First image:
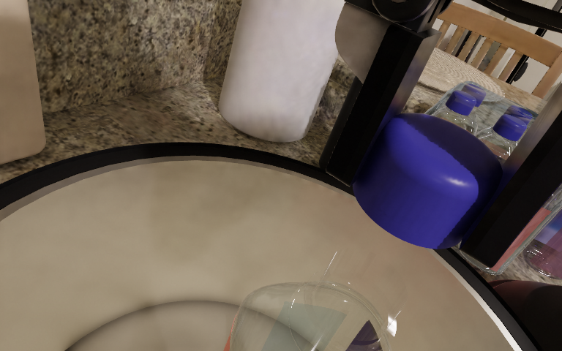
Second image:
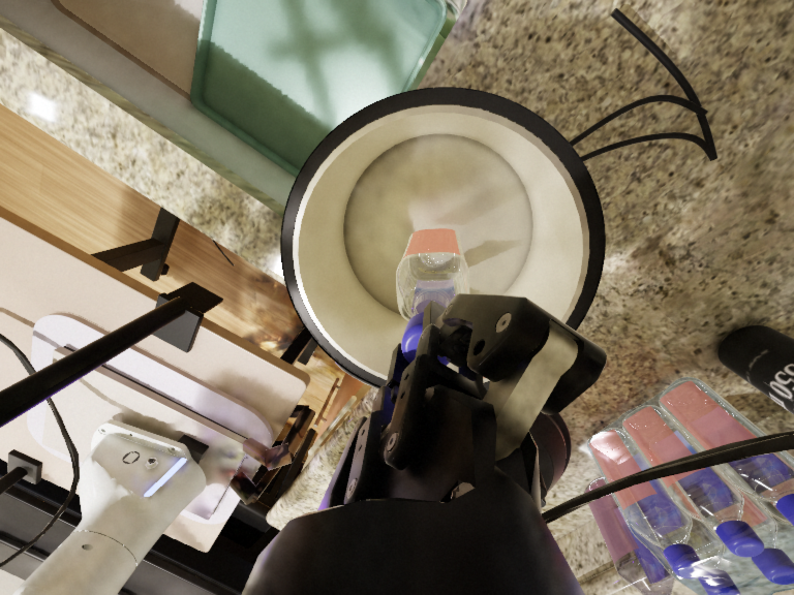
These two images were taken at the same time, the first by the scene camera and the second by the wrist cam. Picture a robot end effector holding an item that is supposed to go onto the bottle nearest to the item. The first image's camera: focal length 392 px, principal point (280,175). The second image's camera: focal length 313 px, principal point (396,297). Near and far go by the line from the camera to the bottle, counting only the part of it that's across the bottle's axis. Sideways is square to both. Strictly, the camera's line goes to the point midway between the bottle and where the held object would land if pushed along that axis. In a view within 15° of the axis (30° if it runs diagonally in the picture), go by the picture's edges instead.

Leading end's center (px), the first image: (408,202)
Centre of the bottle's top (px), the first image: (368,278)
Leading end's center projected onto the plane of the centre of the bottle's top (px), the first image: (361,276)
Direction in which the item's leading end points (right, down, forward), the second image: [0.20, -0.35, 0.91]
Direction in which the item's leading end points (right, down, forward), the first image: [-0.26, 0.75, 0.61]
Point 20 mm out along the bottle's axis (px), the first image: (398,232)
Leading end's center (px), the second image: (430,334)
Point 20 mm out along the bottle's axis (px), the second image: (430,329)
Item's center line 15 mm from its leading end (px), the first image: (436,158)
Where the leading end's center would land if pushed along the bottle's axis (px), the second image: (431,313)
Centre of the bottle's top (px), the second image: (431,315)
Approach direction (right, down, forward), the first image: [-0.29, 0.78, 0.55]

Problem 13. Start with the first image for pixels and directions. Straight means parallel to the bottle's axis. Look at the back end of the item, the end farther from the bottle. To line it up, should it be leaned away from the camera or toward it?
Away

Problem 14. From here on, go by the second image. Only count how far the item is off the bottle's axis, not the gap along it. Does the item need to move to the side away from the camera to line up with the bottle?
Yes

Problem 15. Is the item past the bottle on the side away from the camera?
No
